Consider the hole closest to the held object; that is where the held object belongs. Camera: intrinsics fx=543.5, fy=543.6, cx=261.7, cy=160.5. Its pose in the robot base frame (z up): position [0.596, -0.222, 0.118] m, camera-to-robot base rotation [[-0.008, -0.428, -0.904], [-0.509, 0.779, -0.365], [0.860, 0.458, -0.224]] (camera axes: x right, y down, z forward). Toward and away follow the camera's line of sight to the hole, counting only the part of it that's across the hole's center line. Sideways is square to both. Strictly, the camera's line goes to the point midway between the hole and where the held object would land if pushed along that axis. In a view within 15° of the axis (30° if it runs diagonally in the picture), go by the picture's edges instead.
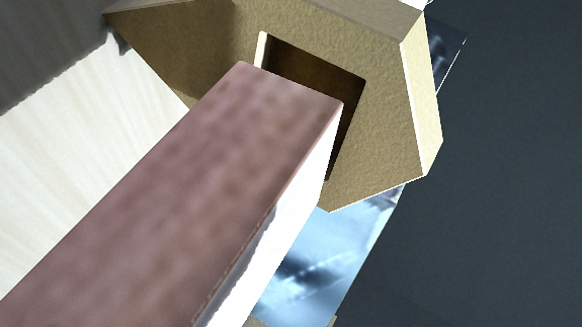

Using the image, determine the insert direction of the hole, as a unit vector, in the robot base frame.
[-0.31, -0.95, 0.00]

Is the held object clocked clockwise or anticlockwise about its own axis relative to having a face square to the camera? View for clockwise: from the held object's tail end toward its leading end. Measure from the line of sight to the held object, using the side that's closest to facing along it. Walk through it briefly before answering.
Across its leading end, its midline runs from (235, 114) to (330, 155)
Square to the camera, that would run from (239, 102) to (324, 167)
So it's rolled about 20° anticlockwise
=> anticlockwise

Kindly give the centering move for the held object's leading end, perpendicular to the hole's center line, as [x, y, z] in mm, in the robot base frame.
[4.4, -1.4, 0.5]

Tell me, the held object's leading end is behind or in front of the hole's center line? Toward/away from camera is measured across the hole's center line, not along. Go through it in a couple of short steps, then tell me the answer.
Leading end at (282, 134), hole at (296, 111)
Gap along the axis ≈ 5.9 mm
Pushed straight in, it lands at (291, 122)
Its miss has a component of 11.3 px away from the viewer
Scale that way ≈ 2.47 px/mm
Offset = 11.3 / 2.47 = 4.6 mm
=> behind

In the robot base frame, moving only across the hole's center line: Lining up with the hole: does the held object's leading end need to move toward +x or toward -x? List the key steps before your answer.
Move to the right ≈ -0.9 mm, along [-0.28, 0.09, 0.96]
Move away from the viewer ≈ -4.6 mm, along [-0.91, 0.29, -0.29]
x: -0.9 × -0.28 + -4.6 × -0.91 = 4.4 mm
=> +x

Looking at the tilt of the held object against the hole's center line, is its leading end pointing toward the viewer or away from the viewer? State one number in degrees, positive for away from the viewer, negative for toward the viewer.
1

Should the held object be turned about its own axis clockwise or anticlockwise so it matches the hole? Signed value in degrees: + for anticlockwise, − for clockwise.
-4

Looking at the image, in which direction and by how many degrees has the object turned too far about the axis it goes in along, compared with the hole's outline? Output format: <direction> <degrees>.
counterclockwise 4

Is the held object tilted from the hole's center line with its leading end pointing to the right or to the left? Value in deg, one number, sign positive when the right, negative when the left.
-1
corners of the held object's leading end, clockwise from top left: (239, 57), (345, 100), (318, 201), (232, 161)
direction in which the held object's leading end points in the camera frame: [0.47, -0.62, 0.63]
